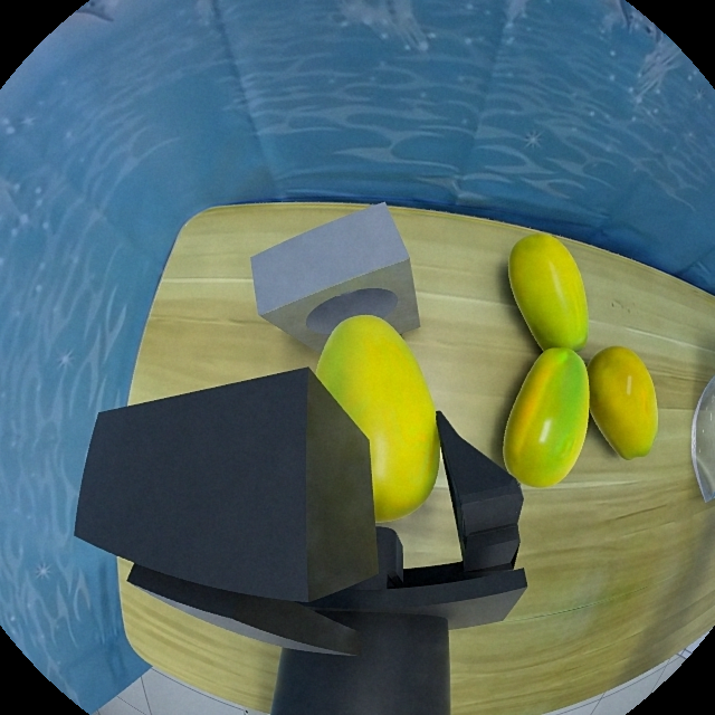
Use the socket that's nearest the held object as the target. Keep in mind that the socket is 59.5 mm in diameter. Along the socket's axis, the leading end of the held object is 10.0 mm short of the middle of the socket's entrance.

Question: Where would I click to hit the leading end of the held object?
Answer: (361, 326)
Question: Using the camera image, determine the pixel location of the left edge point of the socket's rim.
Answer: (307, 327)
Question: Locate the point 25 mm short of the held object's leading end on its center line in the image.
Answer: (365, 362)
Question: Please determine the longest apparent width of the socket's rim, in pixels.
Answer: 95
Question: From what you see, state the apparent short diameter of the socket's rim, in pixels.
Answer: 38
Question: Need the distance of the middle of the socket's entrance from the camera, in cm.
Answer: 19.3 cm
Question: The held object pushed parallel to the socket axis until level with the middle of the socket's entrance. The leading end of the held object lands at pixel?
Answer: (356, 312)
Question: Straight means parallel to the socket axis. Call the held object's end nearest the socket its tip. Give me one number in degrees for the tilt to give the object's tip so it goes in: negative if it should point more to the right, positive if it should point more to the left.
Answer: +8°
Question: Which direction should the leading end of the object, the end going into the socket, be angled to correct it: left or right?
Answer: left
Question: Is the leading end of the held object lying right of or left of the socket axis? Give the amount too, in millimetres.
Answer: 2.8 mm right
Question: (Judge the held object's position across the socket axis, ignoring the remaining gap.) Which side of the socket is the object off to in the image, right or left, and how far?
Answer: Right, 2.8 mm
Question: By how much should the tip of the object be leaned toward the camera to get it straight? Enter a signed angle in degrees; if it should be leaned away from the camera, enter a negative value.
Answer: 12°
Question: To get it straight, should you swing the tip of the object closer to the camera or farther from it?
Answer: closer
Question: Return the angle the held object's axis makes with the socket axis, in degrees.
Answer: 15
